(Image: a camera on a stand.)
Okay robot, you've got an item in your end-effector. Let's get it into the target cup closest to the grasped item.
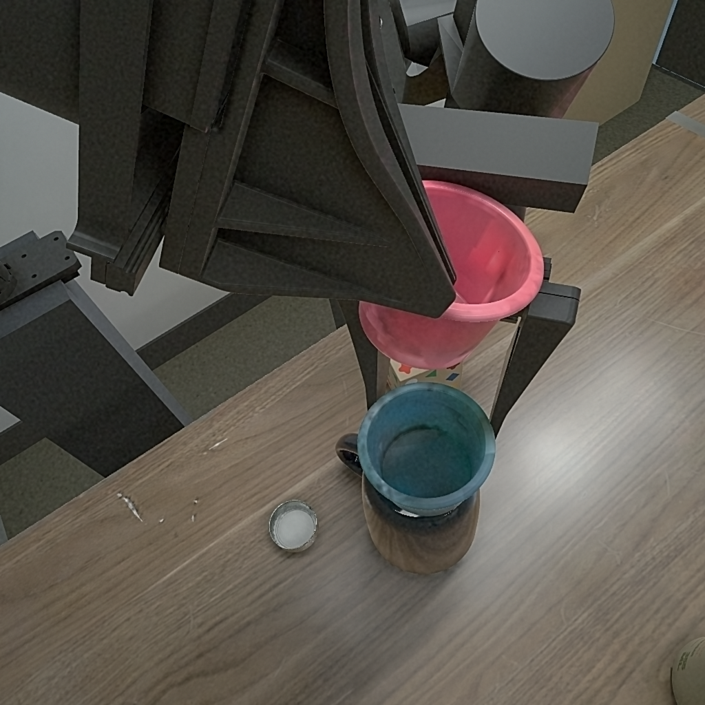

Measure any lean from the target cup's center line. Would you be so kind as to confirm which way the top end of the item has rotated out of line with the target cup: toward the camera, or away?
Away
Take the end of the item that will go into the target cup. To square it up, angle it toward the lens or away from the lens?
Away from the lens
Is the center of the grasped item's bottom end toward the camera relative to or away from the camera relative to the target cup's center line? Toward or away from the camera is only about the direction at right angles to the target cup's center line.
away
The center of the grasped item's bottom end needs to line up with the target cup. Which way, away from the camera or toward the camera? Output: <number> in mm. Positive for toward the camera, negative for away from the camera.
17
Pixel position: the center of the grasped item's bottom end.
[418, 319]
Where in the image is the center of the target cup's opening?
[425, 440]
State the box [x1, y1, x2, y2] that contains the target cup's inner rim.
[367, 388, 485, 498]
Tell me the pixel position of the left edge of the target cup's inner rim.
[366, 440]
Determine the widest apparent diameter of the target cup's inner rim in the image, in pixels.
118 px
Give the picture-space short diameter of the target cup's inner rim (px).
108 px
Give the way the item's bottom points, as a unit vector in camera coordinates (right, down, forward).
[-0.17, 0.58, 0.80]
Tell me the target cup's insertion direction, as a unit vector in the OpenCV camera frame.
[0.12, 0.53, 0.84]
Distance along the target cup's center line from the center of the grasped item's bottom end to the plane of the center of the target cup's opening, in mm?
92 mm
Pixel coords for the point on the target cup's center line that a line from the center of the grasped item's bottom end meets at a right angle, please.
[423, 352]
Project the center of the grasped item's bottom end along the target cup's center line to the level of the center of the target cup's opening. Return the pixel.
[421, 413]
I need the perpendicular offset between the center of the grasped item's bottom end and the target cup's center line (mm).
17 mm
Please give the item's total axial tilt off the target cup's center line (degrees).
17°
